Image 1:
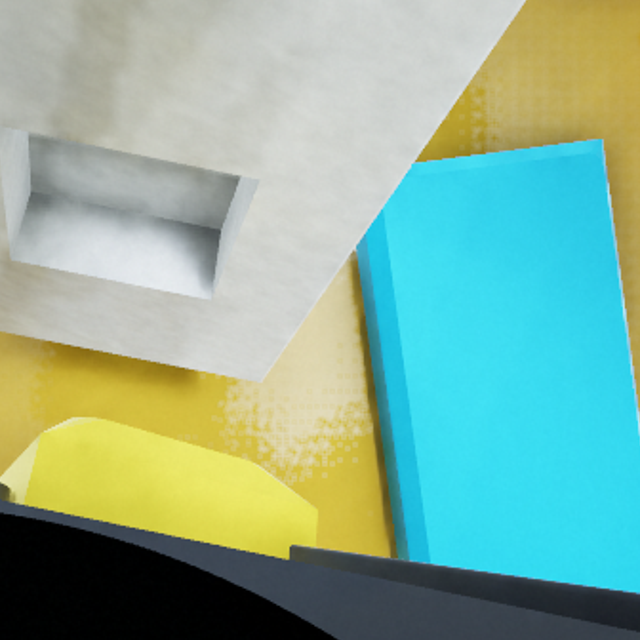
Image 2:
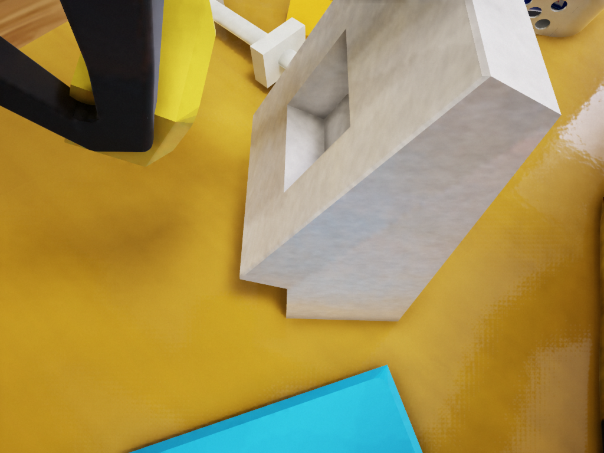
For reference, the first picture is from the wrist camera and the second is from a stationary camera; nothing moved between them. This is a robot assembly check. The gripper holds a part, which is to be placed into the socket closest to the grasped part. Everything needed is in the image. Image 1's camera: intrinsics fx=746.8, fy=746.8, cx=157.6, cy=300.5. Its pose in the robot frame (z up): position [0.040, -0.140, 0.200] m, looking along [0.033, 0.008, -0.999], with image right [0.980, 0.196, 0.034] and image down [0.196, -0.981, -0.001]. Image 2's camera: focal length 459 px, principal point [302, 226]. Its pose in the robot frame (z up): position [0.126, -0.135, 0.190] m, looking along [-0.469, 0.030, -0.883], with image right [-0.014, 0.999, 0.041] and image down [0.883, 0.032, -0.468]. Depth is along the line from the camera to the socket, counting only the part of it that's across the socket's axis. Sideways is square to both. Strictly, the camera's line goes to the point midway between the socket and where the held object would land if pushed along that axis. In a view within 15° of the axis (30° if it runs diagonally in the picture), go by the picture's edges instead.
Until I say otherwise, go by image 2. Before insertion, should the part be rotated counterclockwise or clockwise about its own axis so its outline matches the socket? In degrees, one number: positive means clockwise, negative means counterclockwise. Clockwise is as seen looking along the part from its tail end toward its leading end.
-14
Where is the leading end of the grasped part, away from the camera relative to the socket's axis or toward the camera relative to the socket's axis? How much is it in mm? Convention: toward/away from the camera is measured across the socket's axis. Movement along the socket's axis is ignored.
toward, 7 mm
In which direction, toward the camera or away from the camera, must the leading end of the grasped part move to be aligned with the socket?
away
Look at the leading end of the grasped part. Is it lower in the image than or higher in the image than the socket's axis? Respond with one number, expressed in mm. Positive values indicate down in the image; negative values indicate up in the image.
7
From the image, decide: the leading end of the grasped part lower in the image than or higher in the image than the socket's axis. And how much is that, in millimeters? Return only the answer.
lower, 7 mm
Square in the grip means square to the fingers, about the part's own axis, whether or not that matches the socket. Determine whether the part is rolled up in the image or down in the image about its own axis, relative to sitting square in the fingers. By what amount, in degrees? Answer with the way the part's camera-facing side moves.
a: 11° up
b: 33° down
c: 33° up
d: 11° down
d
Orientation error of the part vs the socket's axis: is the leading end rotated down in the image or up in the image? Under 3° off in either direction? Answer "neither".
neither
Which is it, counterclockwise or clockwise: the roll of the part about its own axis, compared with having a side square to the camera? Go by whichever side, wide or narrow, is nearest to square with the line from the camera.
counterclockwise
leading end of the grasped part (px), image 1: [142, 463]
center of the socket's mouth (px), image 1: [118, 225]
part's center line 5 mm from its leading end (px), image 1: [135, 502]
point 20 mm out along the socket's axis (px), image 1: [92, 345]
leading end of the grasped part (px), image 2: [192, 93]
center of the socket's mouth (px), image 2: [313, 113]
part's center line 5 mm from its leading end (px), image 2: [172, 86]
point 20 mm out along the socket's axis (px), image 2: [250, 88]
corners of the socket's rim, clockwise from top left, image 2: [345, 28], [350, 126], [283, 192], [287, 104]
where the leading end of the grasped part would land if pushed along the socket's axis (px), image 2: [314, 139]
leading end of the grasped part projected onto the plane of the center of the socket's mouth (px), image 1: [181, 236]
